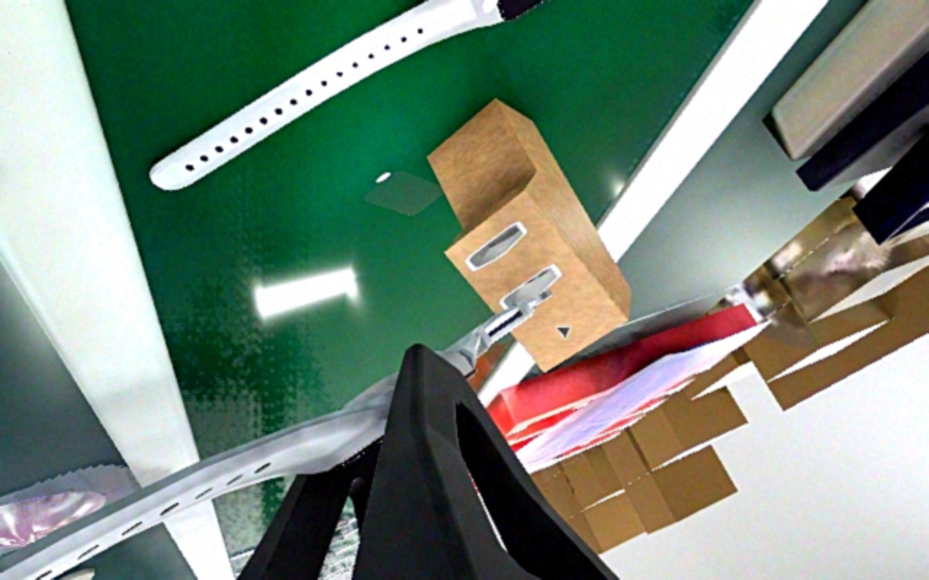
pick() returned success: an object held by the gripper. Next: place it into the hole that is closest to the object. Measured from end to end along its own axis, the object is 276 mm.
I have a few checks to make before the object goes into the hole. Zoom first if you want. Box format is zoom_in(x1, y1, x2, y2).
zoom_in(410, 220, 670, 480)
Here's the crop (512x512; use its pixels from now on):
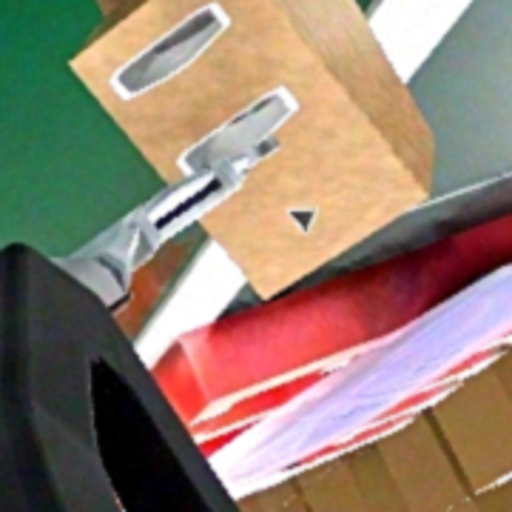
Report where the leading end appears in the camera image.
(237, 170)
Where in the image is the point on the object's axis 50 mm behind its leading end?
(161, 215)
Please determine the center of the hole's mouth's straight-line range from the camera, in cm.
27.5 cm
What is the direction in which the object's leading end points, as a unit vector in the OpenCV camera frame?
[0.32, -0.12, 0.94]
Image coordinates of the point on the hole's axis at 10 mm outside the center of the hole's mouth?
(229, 156)
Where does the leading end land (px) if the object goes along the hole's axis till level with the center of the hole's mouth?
(245, 151)
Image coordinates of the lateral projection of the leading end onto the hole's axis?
(229, 156)
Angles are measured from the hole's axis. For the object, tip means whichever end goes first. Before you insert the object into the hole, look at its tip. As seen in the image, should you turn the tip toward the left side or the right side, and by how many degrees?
The left side, 10 degrees
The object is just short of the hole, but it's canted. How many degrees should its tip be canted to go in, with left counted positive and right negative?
+10°
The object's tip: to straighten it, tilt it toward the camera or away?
Toward, by 12°.
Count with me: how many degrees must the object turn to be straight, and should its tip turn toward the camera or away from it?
12 degrees, toward the camera.
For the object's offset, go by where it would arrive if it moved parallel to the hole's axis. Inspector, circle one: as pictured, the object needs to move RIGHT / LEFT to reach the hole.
Left
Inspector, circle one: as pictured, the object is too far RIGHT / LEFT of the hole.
Right
